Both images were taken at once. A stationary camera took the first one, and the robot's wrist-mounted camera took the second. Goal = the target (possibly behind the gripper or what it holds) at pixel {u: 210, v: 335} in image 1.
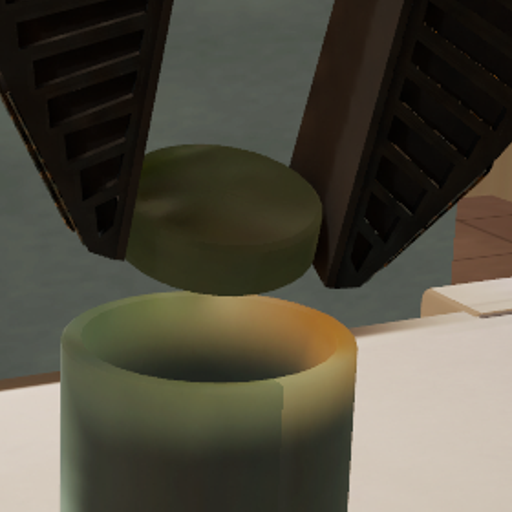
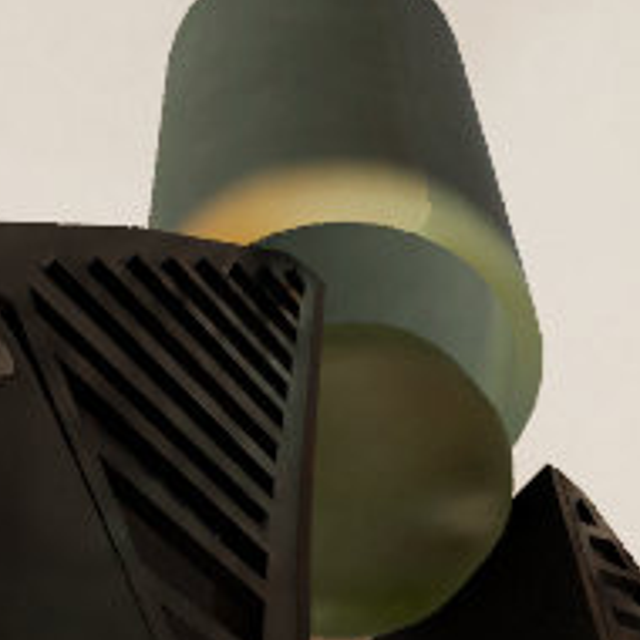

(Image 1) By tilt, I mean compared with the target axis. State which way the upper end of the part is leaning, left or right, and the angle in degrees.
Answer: Right, 5 degrees

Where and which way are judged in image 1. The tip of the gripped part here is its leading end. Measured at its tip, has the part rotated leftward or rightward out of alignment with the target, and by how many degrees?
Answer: Leftward, 5°

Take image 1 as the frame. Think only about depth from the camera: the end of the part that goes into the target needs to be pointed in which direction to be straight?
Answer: Toward the camera

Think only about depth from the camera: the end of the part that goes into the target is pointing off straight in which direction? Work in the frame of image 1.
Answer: Away from the camera

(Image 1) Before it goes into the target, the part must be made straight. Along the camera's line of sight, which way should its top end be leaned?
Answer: Away from the camera
